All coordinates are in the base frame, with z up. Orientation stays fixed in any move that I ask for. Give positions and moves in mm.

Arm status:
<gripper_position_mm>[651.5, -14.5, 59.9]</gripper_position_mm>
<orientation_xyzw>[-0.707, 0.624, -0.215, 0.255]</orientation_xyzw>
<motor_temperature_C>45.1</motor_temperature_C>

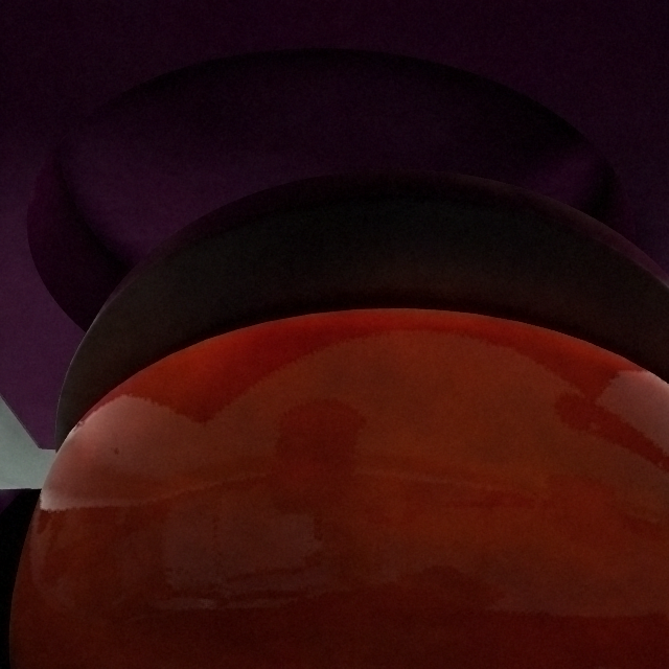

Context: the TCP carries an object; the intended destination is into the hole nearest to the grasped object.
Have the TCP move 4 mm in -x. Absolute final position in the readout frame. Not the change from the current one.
[647.5, -14.5, 59.9]
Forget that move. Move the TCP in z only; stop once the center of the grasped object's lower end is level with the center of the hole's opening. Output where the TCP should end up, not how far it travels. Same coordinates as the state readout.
[651.5, -14.5, 36.8]
